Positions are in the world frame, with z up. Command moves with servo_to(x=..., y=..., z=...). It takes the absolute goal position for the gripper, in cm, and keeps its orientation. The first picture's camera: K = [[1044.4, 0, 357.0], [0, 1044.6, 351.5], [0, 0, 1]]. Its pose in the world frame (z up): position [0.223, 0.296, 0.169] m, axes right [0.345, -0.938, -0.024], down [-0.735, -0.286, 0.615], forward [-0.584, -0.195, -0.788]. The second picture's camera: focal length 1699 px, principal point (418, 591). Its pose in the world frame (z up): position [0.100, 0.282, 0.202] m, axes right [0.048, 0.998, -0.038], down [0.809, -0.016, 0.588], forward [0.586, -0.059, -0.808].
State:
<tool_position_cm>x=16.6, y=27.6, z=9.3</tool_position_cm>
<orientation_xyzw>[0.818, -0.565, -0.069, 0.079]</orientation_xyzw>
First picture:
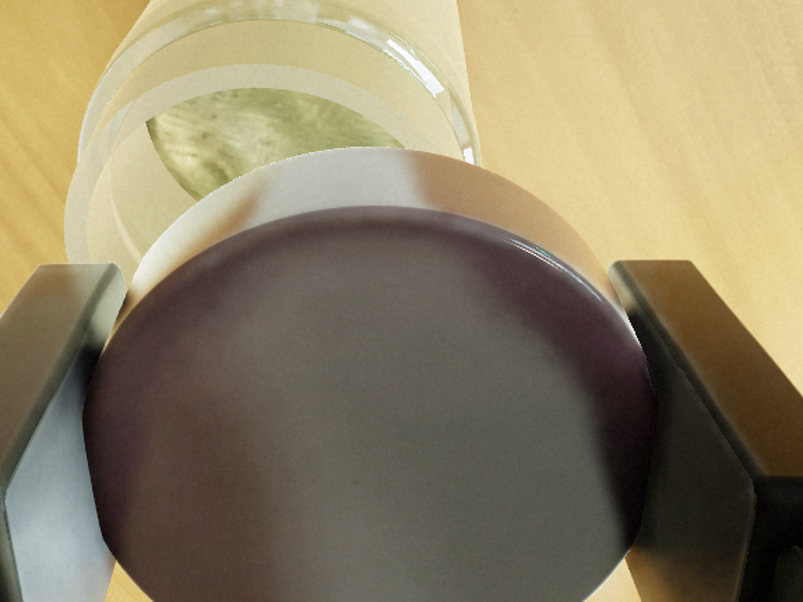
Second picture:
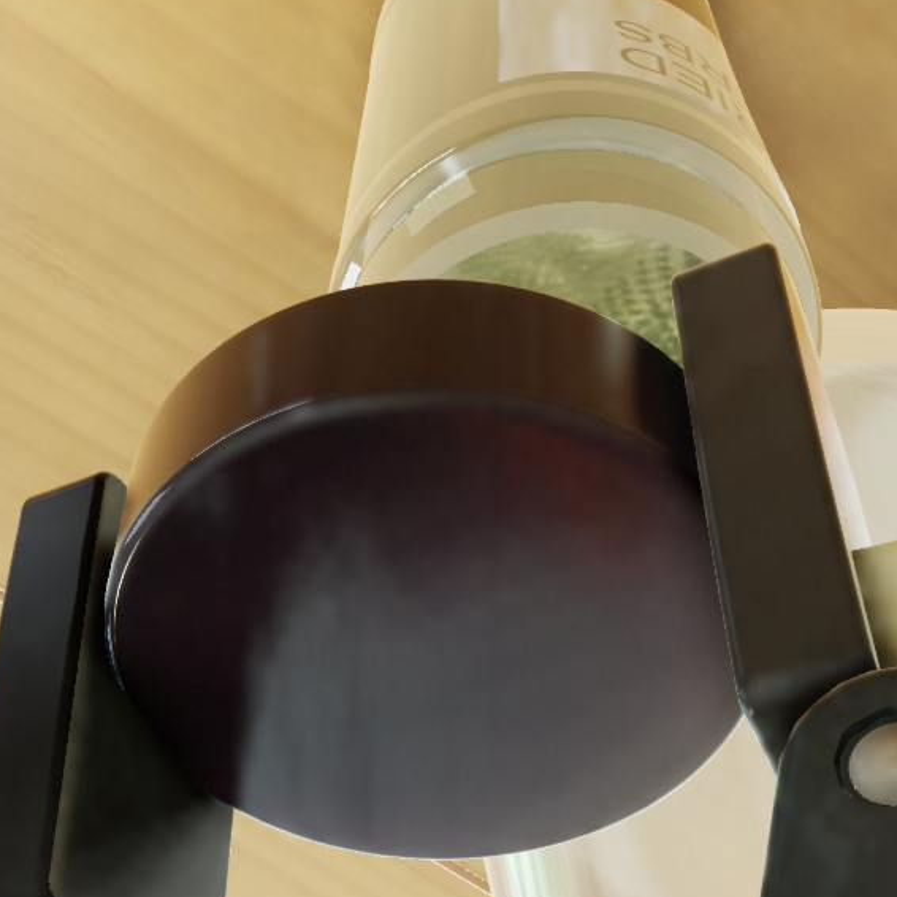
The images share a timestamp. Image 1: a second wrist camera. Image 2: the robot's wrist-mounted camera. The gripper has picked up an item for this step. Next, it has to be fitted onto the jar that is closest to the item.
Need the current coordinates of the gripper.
x=16.6, y=27.6, z=9.3
